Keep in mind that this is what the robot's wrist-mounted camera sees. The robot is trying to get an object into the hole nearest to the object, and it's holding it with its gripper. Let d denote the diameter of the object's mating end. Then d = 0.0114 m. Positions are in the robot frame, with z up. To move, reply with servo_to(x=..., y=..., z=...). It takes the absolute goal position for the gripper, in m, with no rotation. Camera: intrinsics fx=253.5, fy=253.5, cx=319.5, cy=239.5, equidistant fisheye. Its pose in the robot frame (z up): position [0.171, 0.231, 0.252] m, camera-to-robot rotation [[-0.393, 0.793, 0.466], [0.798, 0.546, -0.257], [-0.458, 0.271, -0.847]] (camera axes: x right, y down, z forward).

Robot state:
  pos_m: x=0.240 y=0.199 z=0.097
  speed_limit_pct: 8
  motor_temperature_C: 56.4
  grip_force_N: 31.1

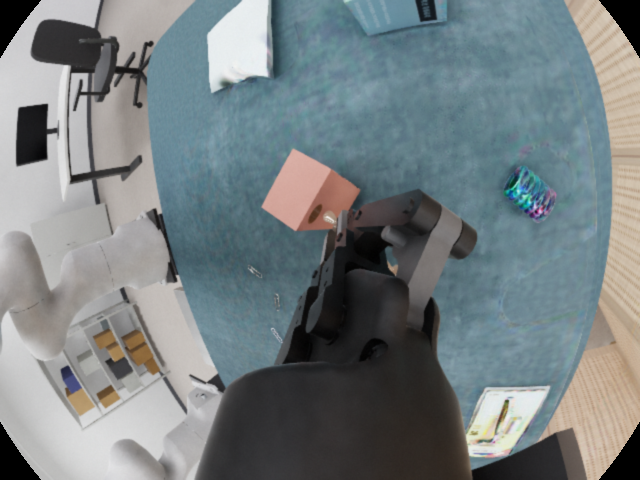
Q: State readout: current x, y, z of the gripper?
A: x=0.240 y=0.199 z=0.097
